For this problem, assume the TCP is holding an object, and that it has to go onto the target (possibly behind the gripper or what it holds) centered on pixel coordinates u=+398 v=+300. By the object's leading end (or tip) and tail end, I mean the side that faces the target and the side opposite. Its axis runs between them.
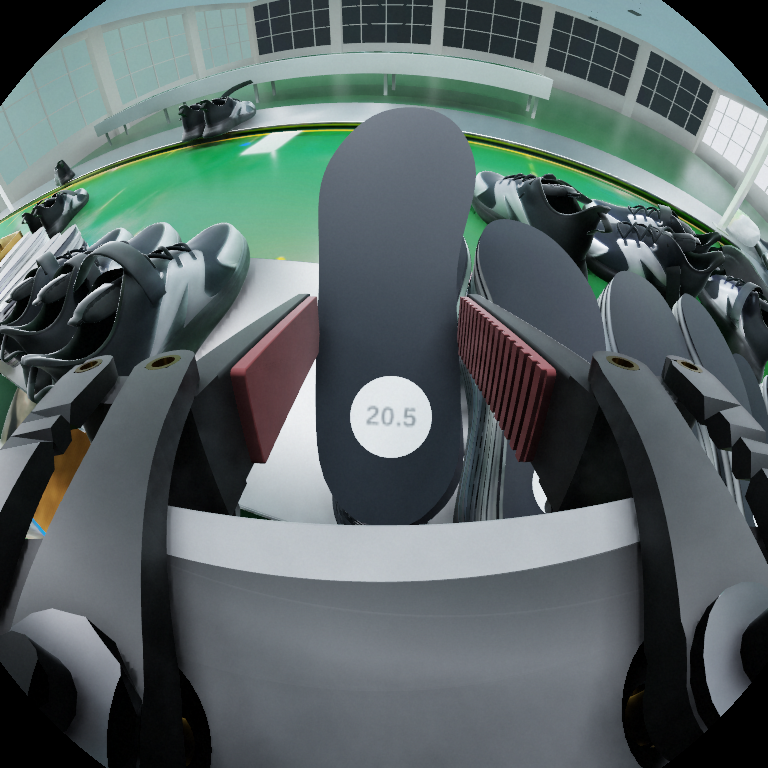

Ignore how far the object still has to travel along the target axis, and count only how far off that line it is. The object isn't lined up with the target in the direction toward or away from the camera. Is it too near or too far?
Too near
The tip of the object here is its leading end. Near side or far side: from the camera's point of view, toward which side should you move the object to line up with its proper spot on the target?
Far side
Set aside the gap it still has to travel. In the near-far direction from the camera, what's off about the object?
It's too near the camera.
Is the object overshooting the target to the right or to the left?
left
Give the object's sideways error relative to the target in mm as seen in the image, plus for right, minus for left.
-5.8 mm
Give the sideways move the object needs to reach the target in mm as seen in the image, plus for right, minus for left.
+5.8 mm
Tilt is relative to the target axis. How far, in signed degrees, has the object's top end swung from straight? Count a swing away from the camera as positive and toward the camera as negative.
-19°
